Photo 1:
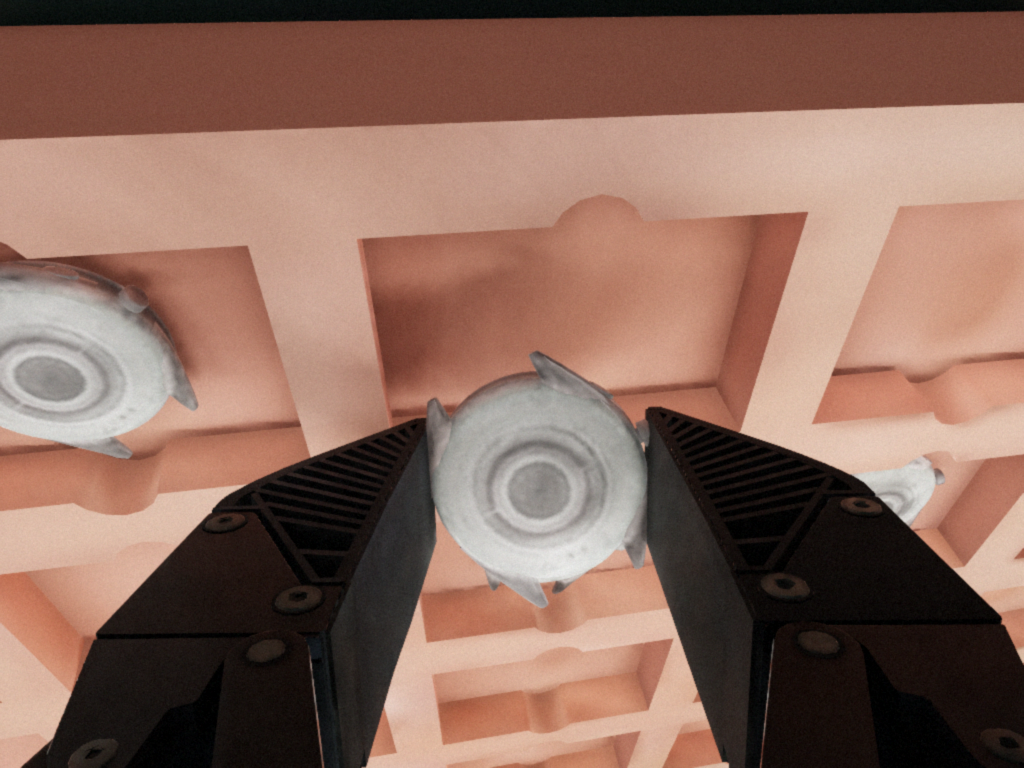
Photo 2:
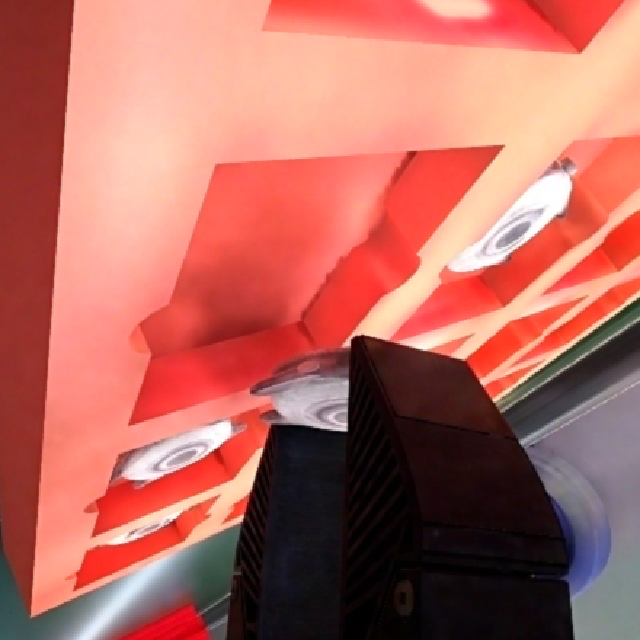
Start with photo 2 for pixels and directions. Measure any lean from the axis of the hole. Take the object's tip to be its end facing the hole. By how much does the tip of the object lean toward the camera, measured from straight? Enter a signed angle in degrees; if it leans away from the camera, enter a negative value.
-7°
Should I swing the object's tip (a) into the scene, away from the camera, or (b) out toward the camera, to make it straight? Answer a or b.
b
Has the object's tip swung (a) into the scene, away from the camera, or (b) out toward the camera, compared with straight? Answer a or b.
a
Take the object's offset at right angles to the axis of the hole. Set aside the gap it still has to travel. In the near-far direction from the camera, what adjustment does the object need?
Move it nearer the camera.
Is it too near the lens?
No
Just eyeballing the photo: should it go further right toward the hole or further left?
It should go further left.
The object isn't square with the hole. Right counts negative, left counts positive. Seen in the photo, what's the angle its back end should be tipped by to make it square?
-28°
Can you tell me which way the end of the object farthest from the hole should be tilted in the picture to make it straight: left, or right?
Right
